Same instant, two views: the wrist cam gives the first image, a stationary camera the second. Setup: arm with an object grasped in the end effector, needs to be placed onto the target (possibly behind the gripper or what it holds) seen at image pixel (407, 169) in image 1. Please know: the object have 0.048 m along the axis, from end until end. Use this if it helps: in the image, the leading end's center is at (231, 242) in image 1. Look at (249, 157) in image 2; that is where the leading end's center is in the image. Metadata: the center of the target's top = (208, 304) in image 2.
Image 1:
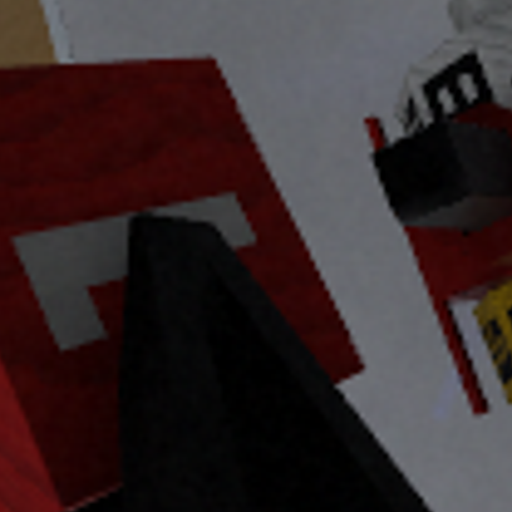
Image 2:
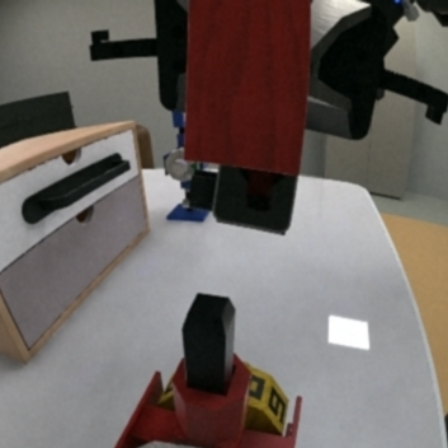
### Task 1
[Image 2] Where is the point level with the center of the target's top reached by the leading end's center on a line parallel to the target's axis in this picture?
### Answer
(247, 291)
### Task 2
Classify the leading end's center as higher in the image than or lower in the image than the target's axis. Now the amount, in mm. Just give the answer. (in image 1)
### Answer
Lower, 11.1 mm
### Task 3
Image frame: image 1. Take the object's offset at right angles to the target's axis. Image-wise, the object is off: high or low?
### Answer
Low
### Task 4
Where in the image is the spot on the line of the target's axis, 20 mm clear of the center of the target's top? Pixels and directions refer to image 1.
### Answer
(335, 159)
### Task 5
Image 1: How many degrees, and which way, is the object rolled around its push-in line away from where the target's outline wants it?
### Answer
8° counterclockwise.
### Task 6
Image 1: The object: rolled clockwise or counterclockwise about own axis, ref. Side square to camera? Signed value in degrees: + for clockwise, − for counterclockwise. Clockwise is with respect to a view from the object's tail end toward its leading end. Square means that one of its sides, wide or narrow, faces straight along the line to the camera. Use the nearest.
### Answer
-14
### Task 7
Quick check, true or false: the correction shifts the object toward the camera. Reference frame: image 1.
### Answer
True
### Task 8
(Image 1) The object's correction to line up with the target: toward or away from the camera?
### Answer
Toward
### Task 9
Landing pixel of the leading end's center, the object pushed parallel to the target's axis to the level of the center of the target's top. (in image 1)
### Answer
(375, 245)
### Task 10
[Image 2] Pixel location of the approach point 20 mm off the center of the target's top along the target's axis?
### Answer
(205, 233)
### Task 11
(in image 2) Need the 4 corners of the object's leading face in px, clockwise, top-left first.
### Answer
(183, 161), (220, 148), (288, 157), (299, 176)
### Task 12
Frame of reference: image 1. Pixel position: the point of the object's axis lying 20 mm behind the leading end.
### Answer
(119, 271)
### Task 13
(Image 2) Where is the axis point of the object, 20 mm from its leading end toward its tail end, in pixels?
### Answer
(255, 69)
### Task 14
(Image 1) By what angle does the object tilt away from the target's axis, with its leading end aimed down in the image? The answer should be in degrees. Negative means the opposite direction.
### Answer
-10
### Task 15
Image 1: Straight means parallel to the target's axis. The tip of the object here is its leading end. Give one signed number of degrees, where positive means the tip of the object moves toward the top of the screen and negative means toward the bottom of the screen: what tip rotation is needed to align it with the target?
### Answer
-10
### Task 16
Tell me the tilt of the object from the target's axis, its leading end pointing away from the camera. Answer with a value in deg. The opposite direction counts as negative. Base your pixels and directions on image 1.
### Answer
-1
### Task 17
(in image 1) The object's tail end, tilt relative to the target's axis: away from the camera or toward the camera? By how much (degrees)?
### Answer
Away, 1 degree
